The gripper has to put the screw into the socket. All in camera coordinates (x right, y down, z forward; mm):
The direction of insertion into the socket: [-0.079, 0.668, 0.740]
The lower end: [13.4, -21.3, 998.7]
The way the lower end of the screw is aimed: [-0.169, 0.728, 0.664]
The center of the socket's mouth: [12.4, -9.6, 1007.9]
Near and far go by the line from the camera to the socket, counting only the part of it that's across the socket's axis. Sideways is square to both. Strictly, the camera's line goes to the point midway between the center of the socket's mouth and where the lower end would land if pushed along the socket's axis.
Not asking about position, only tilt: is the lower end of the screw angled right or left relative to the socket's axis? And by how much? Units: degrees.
Left, 4.6°
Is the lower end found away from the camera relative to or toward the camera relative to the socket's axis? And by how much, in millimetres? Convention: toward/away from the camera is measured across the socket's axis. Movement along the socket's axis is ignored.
Away, 2.5 mm
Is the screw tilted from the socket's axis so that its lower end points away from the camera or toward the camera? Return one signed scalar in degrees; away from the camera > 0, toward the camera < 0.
-6.0
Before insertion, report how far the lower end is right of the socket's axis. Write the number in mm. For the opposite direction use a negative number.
-0.4
